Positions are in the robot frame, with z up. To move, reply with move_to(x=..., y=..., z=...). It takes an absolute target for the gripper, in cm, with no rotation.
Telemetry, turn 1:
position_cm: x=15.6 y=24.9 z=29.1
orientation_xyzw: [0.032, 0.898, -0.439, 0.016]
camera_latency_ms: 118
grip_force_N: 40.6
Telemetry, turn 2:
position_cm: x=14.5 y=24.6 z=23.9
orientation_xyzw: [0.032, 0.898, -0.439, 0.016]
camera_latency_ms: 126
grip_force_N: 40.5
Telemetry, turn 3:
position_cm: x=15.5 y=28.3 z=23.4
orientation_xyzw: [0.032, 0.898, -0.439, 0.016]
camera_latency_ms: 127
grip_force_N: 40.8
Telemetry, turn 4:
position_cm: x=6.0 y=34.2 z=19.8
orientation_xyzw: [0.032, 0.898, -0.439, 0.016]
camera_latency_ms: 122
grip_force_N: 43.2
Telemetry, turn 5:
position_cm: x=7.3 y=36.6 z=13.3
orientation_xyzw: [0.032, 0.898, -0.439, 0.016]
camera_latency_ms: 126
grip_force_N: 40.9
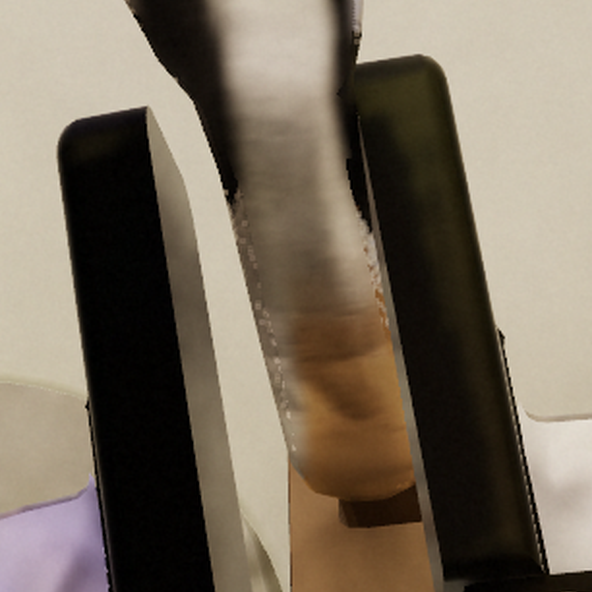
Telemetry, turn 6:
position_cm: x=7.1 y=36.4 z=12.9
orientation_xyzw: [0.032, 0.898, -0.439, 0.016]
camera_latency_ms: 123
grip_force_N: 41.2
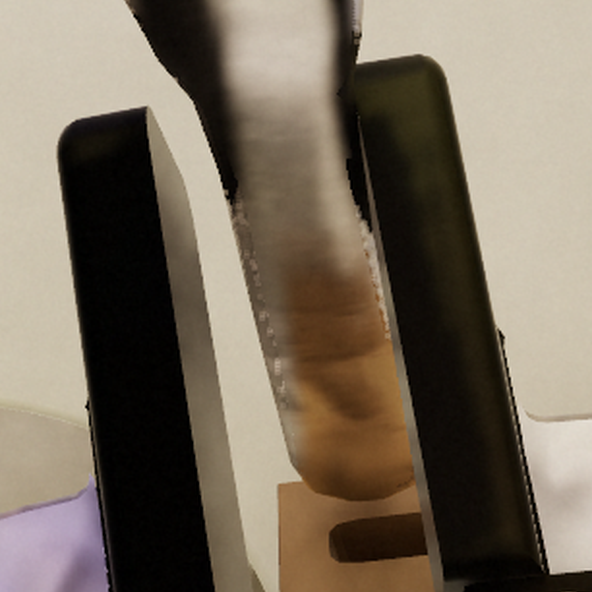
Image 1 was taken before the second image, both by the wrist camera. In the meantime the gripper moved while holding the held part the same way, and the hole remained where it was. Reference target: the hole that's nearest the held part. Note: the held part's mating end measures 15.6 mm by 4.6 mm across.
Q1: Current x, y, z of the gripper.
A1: x=7.1 y=36.4 z=12.9
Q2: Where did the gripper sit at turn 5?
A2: x=7.3 y=36.6 z=13.3
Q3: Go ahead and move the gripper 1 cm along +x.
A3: move_to(x=8.1, y=36.4, z=12.9)
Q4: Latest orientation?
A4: [0.032, 0.898, -0.439, 0.016]
